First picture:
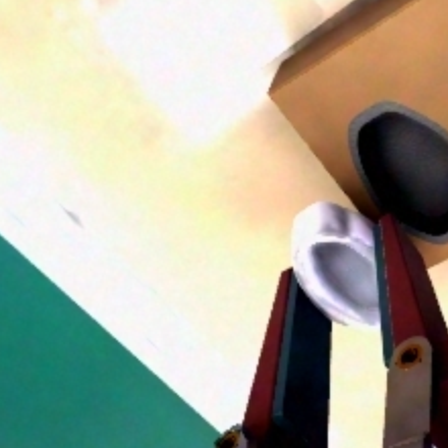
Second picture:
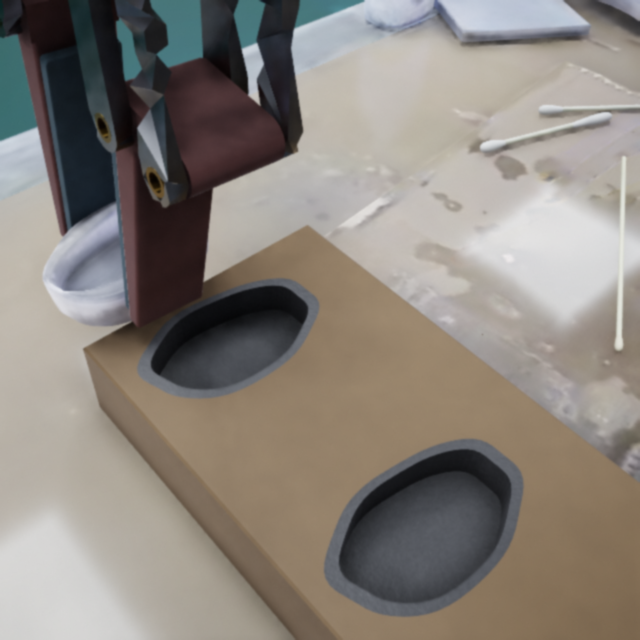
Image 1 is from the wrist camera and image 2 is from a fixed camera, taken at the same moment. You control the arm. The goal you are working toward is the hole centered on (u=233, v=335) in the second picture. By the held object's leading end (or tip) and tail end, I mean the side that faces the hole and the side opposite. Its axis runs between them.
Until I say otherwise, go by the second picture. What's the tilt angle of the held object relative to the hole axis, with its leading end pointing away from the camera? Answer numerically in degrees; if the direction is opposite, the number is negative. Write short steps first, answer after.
Leading end at (136, 274)
10 mm back along its center line: (129, 253)
If it were straight, that would be at (131, 249)
The difference has a component of 3.4 px towards the camera
At about 2.39 px/mm, that's 3.4 / 2.39 = 1.4 mm
Its tail end leans asin(1.4 / 10) = 8° that way, so its leading end points away from the camera
Answer: 8
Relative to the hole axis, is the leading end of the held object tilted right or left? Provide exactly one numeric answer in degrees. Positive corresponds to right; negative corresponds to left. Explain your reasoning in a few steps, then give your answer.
Leading end at (136, 274)
10 mm back along its center line: (129, 253)
If it were straight, that would be at (131, 249)
The difference has a component of 2.0 px left
At about 3.64 px/mm, that's 2.0 / 3.64 = 0.5 mm
Its tail end leans asin(0.5 / 10) = 3° that way, so its leading end points right
Answer: 3
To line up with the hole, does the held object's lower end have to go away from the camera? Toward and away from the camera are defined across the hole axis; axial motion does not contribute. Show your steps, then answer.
The second picture: leading end at (136, 274), hole at (233, 335)
The first picture: leading end at (348, 252), hole at (416, 176)
Let g be the gap along the axis, d the offset away from the second picture's camera, and s the offset to the right in the second picture
s ≈ -25.3 mm
In the second picture it looks 19.5 mm out along the axis: 0.65 g + 0.75 d + 0.07 s = 19.5
In the first picture it looks -24.4 mm across the axis (right is positive): -1.0 d + 0.05 s = -24.4
Solving: g = 6.0 mm, d = 23.1 mm
Answer: no
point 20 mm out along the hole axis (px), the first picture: (419, 211)
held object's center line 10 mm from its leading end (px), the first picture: (351, 273)
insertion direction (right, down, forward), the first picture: [0.06, -0.46, 0.89]
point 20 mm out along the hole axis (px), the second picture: (230, 286)
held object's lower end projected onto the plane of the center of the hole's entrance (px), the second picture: (138, 288)
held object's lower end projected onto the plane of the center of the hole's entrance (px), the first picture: (349, 241)
